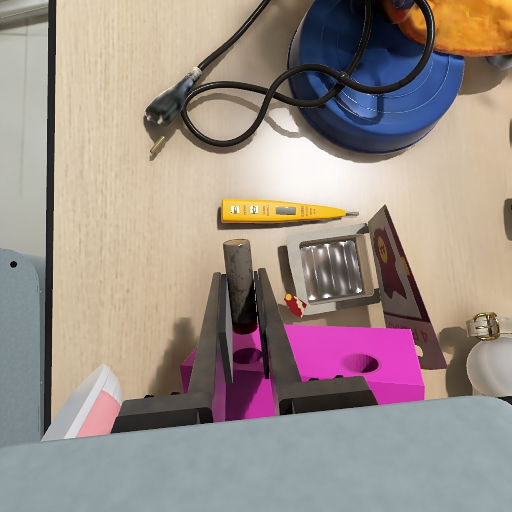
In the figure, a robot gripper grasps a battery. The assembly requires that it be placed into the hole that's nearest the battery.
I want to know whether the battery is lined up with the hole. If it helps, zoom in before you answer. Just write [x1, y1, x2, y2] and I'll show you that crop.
[180, 220, 340, 380]
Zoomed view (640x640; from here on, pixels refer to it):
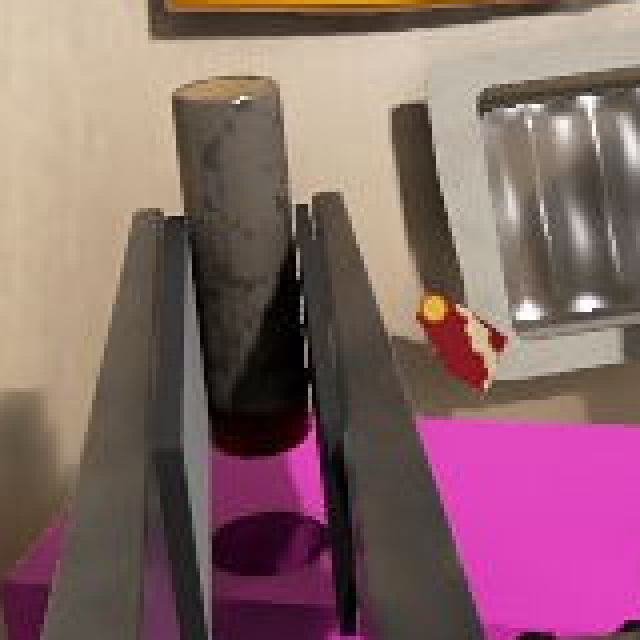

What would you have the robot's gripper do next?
Shift the battery 1.9 mm towards the camera. Then guide it straight in.
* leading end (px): [261, 443]
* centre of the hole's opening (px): [267, 542]
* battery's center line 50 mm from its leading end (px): [225, 88]
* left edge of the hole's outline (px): [204, 551]
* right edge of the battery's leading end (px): [310, 437]
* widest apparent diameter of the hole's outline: 126 px
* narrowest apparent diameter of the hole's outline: 64 px
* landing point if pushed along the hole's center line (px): [271, 535]
